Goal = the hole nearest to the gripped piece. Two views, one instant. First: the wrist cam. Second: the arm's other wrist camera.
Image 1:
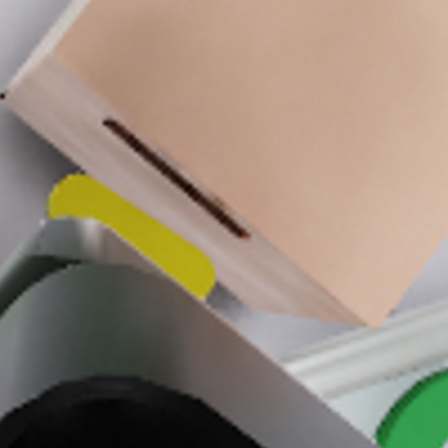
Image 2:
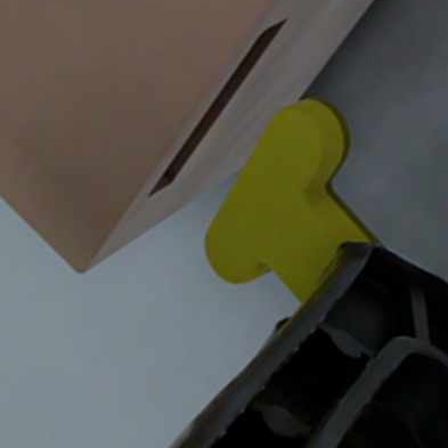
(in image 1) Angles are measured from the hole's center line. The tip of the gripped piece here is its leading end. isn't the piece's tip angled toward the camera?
no
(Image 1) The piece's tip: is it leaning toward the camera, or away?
away
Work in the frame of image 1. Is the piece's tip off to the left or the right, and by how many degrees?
The left, 4°
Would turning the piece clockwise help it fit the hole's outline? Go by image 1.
Yes.
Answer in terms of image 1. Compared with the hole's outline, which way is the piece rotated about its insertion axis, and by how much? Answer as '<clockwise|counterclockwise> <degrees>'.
counterclockwise 7
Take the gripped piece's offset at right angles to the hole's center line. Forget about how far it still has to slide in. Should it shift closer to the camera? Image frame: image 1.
No
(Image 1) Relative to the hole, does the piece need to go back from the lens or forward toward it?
Back from the lens, 2.0 mm.
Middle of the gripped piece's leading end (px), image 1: (148, 217)
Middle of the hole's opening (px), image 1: (178, 180)
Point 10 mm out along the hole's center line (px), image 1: (131, 243)
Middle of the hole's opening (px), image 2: (213, 112)
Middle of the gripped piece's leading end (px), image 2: (247, 167)
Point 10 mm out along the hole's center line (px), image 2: (287, 180)
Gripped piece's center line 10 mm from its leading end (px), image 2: (313, 241)
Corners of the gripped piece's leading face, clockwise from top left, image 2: (279, 97), (309, 86), (220, 228), (192, 241)
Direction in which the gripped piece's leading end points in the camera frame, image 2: [-0.60, -0.71, 0.36]
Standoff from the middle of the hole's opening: 6.5 mm
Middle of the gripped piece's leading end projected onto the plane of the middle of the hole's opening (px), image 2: (200, 123)
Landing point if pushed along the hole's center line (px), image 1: (179, 176)
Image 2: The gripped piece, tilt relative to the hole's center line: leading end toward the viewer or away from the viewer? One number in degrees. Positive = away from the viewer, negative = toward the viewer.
10
